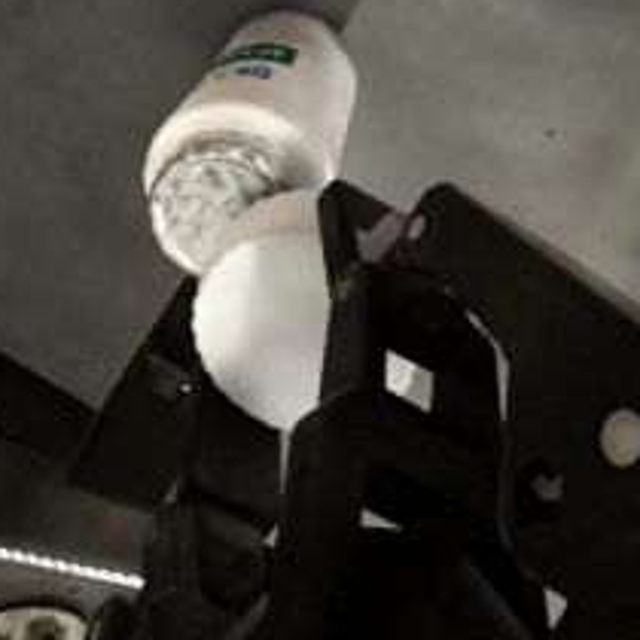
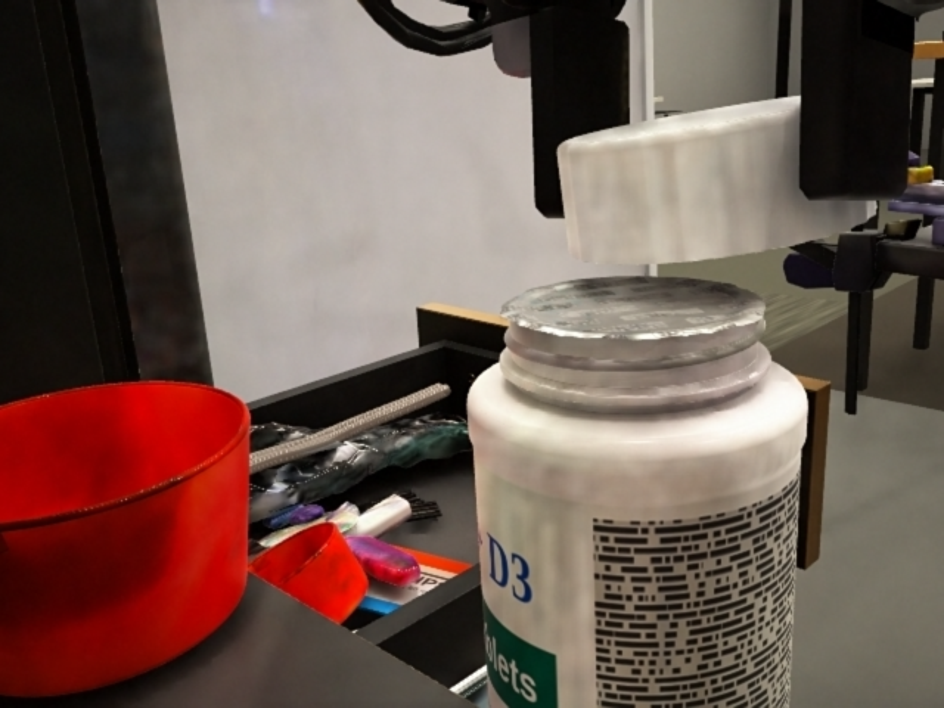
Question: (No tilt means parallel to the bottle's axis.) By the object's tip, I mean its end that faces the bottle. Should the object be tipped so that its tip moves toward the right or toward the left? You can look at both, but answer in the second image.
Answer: Its tip should move toward the left.
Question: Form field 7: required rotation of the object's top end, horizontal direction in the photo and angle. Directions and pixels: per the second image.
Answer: Right, 7°
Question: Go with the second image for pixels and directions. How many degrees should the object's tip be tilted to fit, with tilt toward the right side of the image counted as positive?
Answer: -7°
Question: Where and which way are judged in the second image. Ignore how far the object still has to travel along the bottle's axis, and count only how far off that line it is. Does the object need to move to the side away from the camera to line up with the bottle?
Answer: No
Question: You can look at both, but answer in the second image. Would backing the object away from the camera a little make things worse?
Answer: Yes
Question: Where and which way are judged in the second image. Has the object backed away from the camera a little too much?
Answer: Yes
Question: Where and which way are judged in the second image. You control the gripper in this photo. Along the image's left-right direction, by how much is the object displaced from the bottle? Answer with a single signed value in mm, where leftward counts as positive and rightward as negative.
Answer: -13.5 mm
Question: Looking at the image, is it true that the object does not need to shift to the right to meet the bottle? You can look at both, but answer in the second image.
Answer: Yes
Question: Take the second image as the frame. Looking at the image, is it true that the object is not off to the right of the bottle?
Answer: No
